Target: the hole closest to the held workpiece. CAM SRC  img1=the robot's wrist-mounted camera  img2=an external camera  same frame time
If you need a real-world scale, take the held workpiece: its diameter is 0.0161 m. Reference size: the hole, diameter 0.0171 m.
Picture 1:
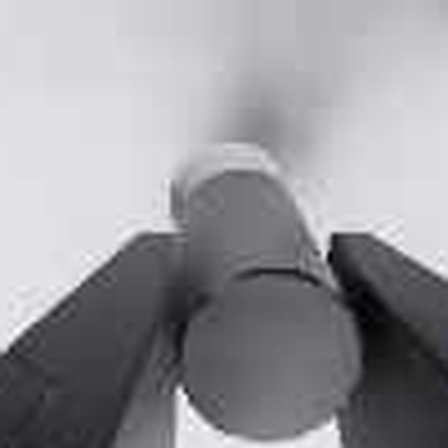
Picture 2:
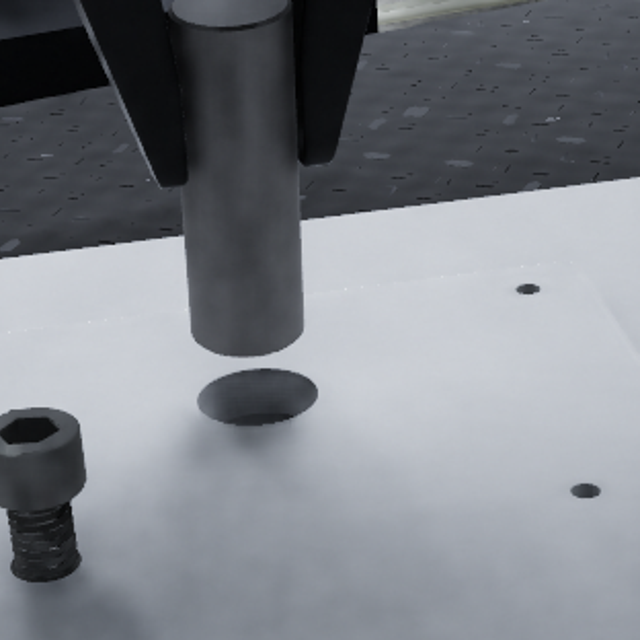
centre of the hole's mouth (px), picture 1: (231, 202)
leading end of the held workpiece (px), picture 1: (239, 228)
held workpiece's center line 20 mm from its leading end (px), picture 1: (249, 269)
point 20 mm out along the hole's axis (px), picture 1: (240, 250)
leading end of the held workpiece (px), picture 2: (247, 329)
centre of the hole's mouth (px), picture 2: (257, 395)
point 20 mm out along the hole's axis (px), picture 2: (245, 268)
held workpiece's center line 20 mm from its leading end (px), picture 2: (240, 204)
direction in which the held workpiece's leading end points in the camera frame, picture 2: [0.08, 0.86, 0.51]
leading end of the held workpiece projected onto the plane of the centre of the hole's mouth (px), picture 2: (253, 394)
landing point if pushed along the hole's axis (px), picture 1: (234, 205)

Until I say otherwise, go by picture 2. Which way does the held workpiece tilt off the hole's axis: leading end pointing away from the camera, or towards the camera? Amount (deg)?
5 degrees away

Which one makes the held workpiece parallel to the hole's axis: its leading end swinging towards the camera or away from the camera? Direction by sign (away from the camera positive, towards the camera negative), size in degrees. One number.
-5

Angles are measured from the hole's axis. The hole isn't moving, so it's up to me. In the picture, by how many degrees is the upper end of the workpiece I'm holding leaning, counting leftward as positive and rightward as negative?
-2°

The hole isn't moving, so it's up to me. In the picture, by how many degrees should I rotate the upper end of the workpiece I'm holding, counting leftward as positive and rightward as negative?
2°
